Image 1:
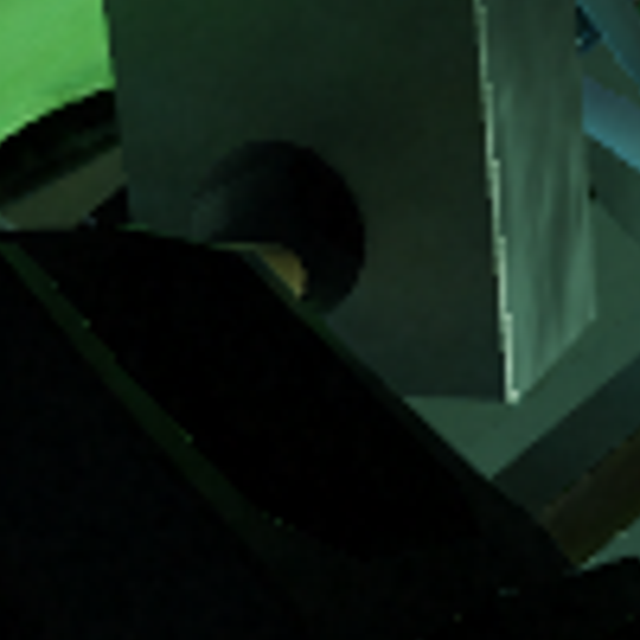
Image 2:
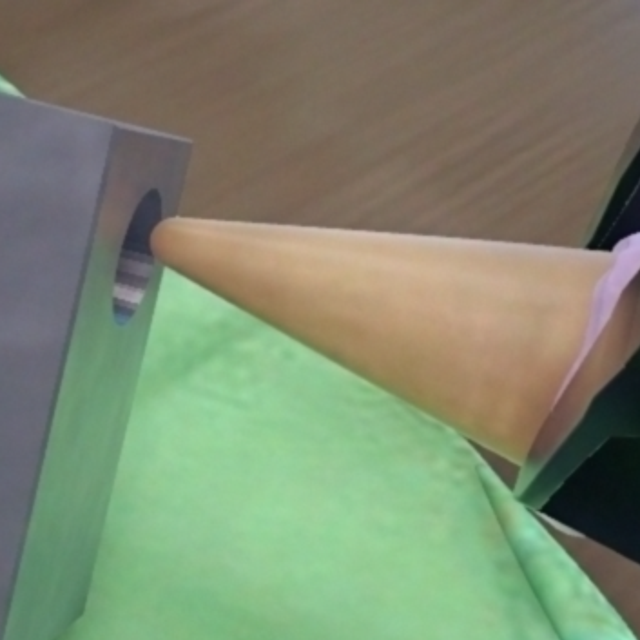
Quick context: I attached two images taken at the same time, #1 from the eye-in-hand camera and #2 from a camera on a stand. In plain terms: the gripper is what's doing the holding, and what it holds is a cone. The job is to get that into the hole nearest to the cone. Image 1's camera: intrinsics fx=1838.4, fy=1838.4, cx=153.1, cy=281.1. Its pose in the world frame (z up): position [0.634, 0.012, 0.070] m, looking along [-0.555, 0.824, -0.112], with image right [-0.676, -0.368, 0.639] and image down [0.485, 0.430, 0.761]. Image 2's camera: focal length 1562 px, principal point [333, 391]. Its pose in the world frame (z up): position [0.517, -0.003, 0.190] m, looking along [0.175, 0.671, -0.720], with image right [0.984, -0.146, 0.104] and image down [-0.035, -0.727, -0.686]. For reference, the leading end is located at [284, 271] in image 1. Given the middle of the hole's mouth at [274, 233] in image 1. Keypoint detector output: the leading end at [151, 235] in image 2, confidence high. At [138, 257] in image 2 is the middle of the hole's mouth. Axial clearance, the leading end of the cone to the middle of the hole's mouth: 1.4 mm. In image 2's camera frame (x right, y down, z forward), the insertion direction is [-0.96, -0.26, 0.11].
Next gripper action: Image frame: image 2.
Swing the cone's rear end 3° toward the top of the picture and 2° to the near side, pivoting on its leading end. Move the cone 0.0032 m toward the bottom of the picture and 0.0015 m to the far side. Then slide it straight in.
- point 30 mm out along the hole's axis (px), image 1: [119, 326]
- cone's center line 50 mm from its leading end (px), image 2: [528, 352]
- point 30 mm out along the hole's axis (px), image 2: [362, 316]
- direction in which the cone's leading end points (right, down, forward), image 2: [-0.95, -0.30, 0.07]
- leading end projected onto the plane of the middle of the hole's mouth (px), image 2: [141, 232]
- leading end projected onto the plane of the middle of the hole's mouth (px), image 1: [290, 267]
